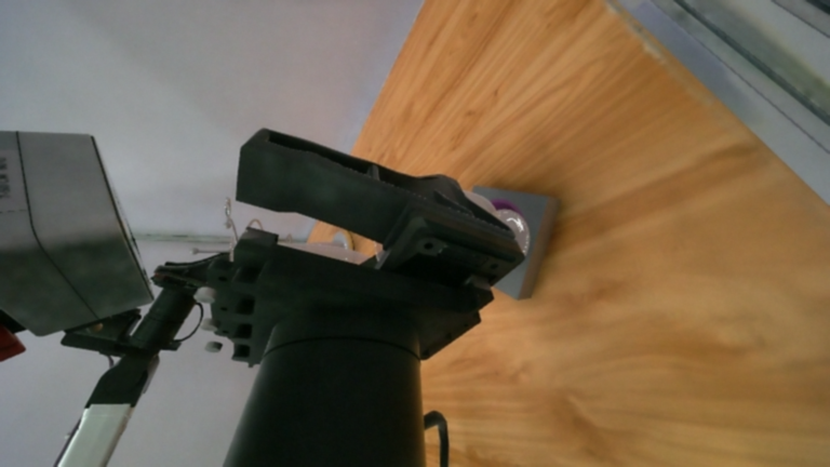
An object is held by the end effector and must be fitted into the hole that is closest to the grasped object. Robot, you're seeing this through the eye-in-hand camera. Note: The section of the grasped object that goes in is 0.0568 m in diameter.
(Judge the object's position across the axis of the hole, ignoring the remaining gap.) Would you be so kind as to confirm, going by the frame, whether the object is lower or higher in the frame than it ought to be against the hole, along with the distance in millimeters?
Lower, 6 mm
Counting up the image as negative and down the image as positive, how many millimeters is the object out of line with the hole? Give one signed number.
+6 mm
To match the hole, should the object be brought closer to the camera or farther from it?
Farther
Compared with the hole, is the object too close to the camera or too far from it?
Too close
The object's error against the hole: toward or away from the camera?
Toward
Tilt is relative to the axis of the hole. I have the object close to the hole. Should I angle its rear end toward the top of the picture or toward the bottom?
Bottom
